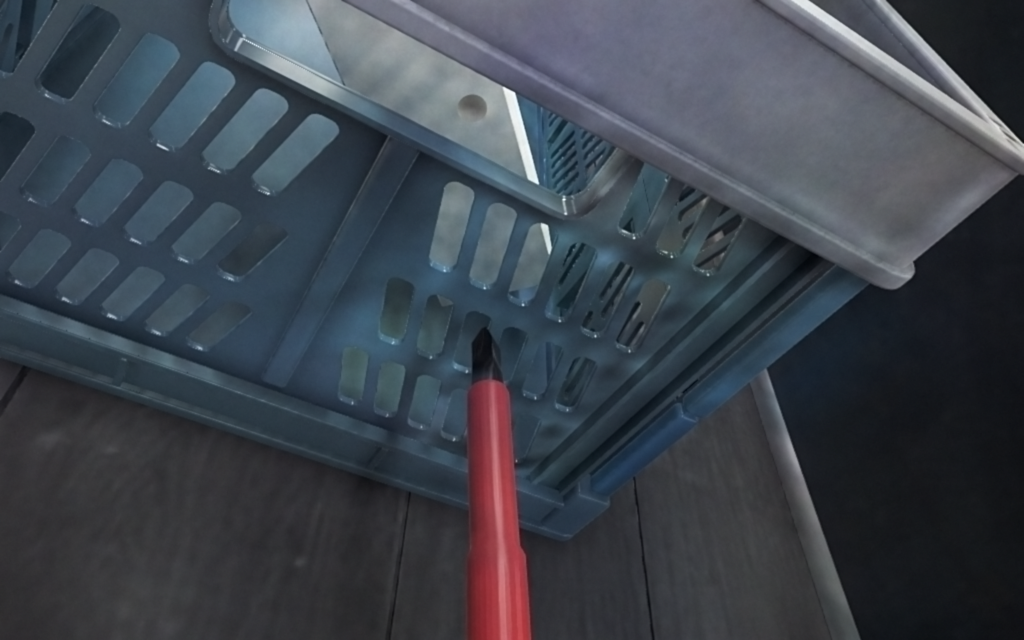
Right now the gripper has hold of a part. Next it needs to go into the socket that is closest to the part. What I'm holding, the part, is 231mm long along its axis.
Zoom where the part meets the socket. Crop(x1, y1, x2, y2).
crop(210, 30, 680, 500)
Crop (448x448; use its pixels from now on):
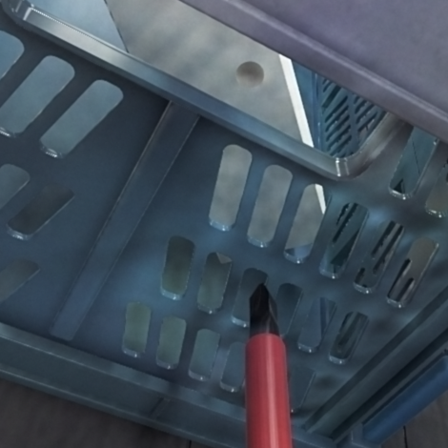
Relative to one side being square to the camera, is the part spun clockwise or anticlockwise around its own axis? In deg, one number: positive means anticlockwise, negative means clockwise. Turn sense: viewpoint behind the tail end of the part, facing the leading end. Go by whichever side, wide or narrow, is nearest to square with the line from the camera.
+21
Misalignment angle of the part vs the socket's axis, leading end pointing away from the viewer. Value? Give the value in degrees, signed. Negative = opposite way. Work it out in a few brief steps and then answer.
If it were straight, the part would be seen about 46° from end-on
It's seen about 47° from end-on
Its tail end leans 47 - 46 = 1° away from the viewer, so its leading end points toward the viewer
So: -1
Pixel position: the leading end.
(262, 284)
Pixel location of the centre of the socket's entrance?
(250, 74)
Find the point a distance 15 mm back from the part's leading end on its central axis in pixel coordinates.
(264, 343)
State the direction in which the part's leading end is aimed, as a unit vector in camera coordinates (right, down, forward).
[-0.06, -0.72, 0.69]
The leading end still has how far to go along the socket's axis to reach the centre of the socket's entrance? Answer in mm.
84.4 mm
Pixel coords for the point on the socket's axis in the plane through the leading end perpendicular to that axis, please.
(263, 292)
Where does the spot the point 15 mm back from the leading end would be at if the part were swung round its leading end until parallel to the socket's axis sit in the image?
(265, 343)
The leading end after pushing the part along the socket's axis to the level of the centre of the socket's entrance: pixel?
(249, 67)
